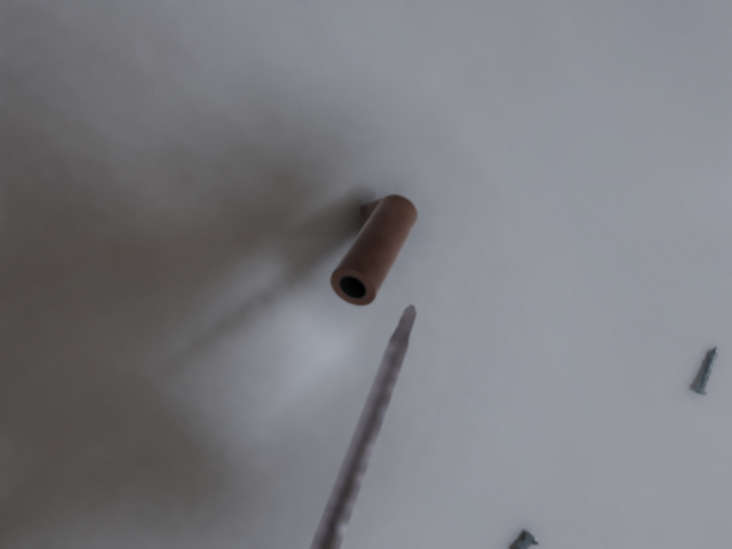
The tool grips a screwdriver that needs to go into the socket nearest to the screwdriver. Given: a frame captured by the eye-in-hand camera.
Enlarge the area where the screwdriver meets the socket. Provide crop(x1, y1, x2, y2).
crop(320, 180, 580, 440)
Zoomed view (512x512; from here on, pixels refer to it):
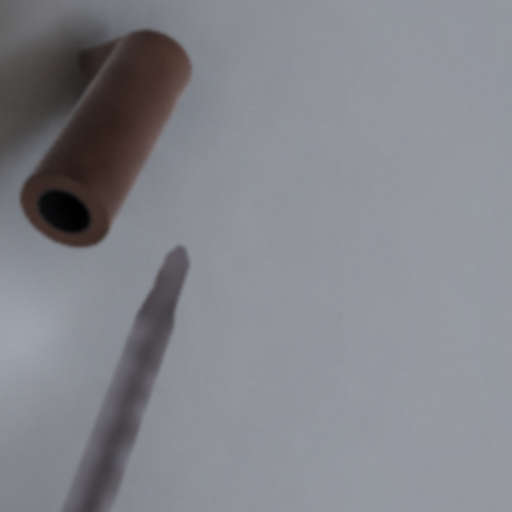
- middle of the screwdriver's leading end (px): (181, 247)
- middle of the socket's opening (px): (64, 211)
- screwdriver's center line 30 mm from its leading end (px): (118, 421)
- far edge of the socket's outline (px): (56, 228)
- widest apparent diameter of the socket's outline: 54 px
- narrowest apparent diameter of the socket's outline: 36 px
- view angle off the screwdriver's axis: 45°
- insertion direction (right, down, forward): [0.37, -0.63, 0.69]
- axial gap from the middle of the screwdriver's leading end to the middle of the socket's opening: 2.0 mm
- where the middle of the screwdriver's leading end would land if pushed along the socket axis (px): (185, 238)
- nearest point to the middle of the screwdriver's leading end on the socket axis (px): (58, 221)
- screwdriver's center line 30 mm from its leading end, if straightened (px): (102, 421)
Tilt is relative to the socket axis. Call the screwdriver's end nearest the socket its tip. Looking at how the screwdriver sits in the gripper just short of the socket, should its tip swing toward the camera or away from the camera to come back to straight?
Its tip should swing 3° toward the camera.
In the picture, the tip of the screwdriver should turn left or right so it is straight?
right
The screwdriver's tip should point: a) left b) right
b
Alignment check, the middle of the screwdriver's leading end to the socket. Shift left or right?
left
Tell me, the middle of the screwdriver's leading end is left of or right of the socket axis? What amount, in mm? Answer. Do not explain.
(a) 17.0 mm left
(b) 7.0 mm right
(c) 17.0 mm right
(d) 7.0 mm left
c
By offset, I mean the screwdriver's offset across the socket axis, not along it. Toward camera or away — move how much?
7.1 mm away from the camera.
